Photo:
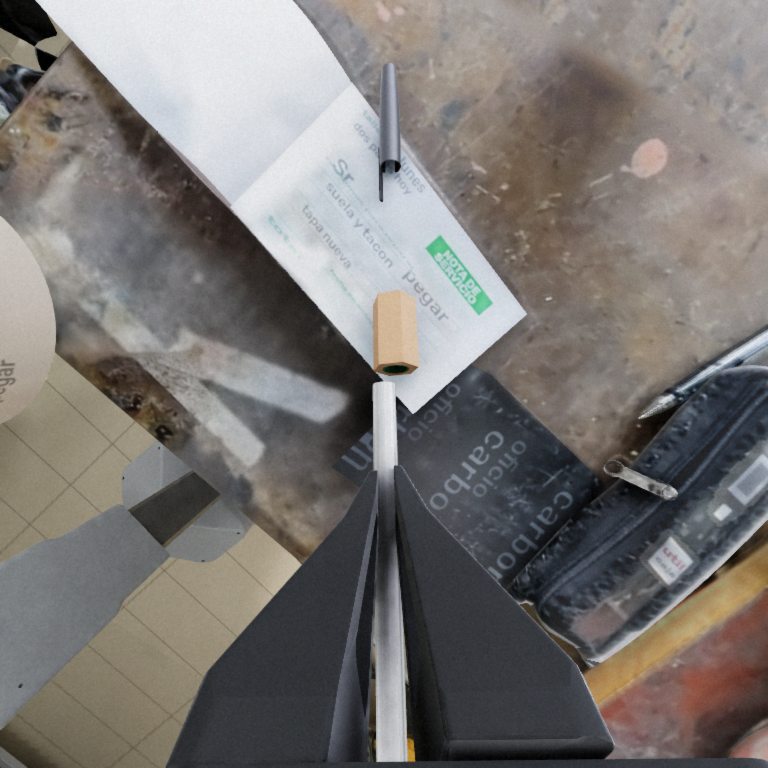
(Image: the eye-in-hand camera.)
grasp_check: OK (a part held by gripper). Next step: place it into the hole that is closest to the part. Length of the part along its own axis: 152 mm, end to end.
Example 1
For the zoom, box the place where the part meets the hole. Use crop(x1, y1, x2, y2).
crop(320, 350, 450, 480)
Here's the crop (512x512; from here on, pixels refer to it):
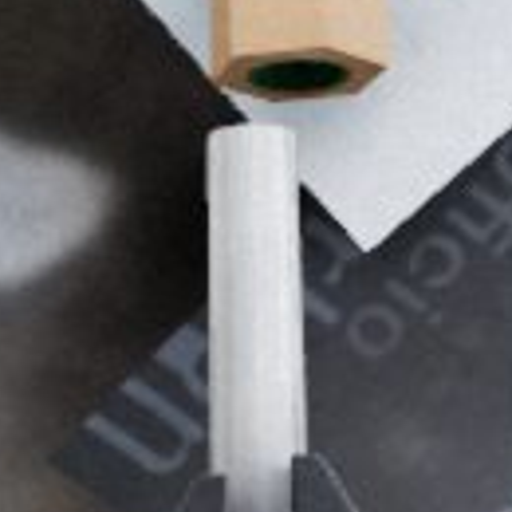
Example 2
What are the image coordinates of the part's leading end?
(252, 136)
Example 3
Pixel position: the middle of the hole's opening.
(298, 76)
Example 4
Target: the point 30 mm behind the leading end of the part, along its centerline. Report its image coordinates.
(257, 406)
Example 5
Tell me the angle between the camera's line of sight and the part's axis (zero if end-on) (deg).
75 deg
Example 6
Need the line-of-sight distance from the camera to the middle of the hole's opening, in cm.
12.6 cm
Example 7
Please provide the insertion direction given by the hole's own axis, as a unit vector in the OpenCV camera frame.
[-0.02, -0.96, 0.26]
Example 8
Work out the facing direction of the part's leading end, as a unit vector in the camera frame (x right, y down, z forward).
[-0.02, -0.96, 0.27]
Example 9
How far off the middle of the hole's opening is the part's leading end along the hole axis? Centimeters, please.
0.78 cm
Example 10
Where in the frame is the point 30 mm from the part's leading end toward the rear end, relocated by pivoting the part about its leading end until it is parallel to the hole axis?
(257, 406)
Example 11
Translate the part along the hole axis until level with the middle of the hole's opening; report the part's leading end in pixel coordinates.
(250, 71)
